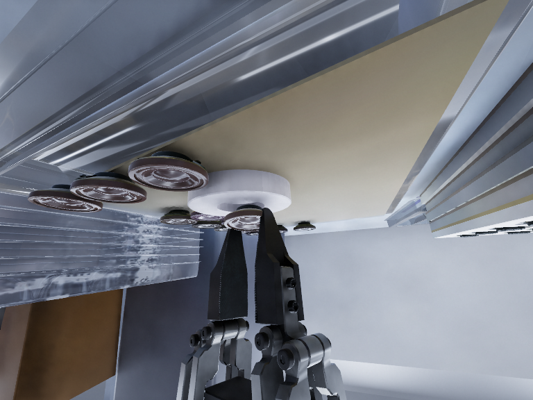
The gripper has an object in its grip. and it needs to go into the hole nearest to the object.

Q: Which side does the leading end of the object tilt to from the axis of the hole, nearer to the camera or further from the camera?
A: Further

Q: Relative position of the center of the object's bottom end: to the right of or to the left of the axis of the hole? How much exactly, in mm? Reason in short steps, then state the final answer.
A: Leading end at [249, 209], hole at [241, 207]
Gap along the axis ≈ 3.2 mm
Pushed straight in, it lands at [249, 204]
Its miss has a component of 8.4 px to the right
Scale that way ≈ 1.47 px/mm
Offset = 8.4 / 1.47 = 5.7 mm
Final answer: Right, 5.7 mm
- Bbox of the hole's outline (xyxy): [217, 200, 264, 212]
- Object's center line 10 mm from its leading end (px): [249, 223]
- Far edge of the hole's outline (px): [241, 212]
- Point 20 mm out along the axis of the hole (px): [241, 236]
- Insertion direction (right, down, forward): [-0.05, -0.96, 0.26]
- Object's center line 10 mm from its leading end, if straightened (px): [250, 224]
